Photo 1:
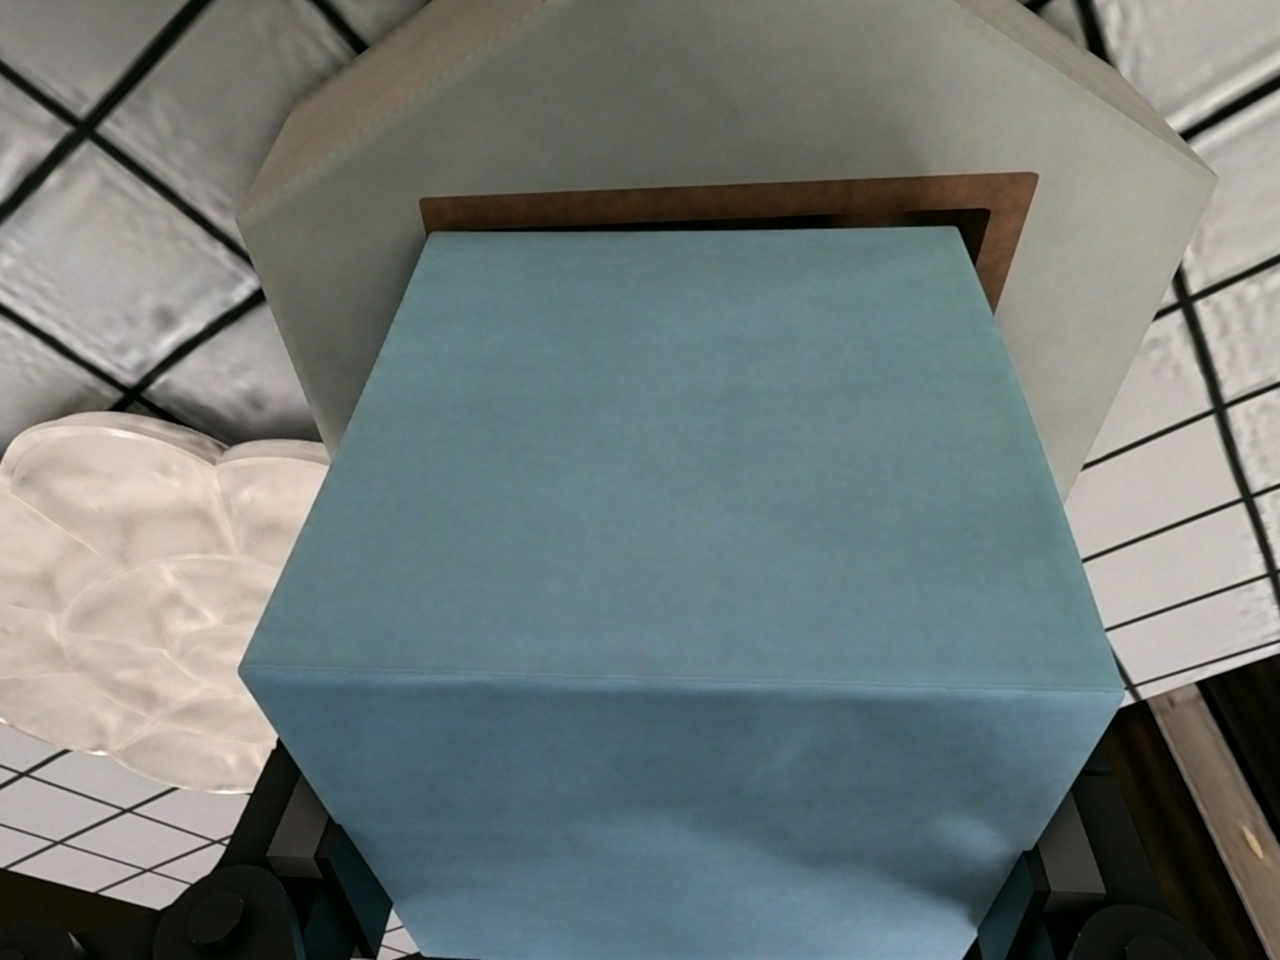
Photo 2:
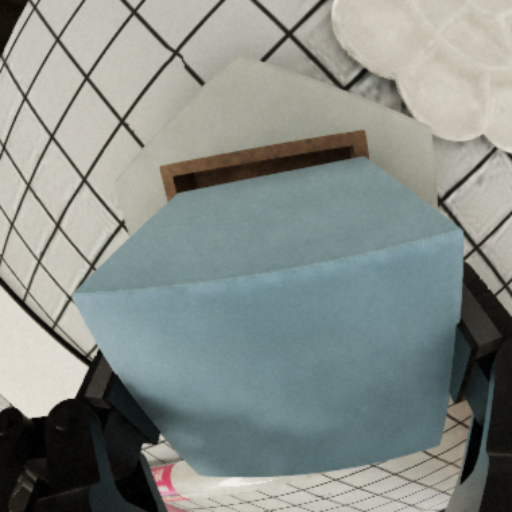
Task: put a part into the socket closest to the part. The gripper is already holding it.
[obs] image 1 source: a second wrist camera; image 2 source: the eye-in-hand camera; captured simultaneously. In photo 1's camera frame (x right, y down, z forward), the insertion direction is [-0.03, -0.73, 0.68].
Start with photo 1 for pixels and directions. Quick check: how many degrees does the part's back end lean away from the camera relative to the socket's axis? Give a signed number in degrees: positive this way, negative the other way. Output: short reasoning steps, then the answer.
If it were straight, the part would be seen about 43° from end-on
It's seen about 41° from end-on
Its back end leans 43 - 41 = 2° closer to the camera, so its leading end points farther from the camera
Final answer: -2
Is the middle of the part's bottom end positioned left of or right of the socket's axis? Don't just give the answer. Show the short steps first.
Leading end at [689, 423], socket at [718, 412]
Gap along the axis ≈ 5.7 mm
Pushed straight in, it lands at [687, 400]
Its miss has a component of 29.2 px left
Scale that way ≈ 5.94 px/mm
Offset = 29.2 / 5.94 = 4.9 mm
Final answer: Left
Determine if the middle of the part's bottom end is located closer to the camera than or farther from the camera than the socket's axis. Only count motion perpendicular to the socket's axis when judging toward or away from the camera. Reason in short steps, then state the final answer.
Photo 1: leading end at [689, 423], socket at [718, 412]
Photo 2: leading end at [288, 260], socket at [275, 248]
Let g be the gap along the axis, d the offset away from photo 1's camera, and s the offset to the right in photo 1
s ≈ -4.9 mm
In photo 1 it looks 1.1 mm out along the axis: 0.68 g + 0.73 d + 0.02 s = 1.1
In photo 2 it looks 2.8 mm out along the axis: 0.44 g - 0.75 d + 0.49 s = 2.8
Solving: g = 5.6 mm, d = -3.6 mm
Final answer: Closer
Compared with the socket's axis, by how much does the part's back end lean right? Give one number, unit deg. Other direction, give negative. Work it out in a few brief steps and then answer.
Leading end at [689, 423]
50 mm back along its center line: [678, 689]
If it were straight, that would be at [717, 697]
The difference has a component of 37.2 px left
At about 8.02 px/mm, that's 37.2 / 8.02 = 4.6 mm
Its back end leans asin(4.6 / 50) = 5° that way, so its leading end points right
Final answer: -5
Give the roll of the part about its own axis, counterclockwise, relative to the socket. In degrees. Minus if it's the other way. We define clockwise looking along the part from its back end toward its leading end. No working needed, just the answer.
1
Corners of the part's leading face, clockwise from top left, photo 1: [430, 226], [959, 224], [880, 568], [505, 558]
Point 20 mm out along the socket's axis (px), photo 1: [729, 499]
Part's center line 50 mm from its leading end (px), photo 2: [290, 347]
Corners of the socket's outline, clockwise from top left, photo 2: [171, 176], [354, 145], [373, 309], [216, 324]
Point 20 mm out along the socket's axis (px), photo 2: [268, 272]
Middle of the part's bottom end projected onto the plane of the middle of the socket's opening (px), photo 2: [289, 253]
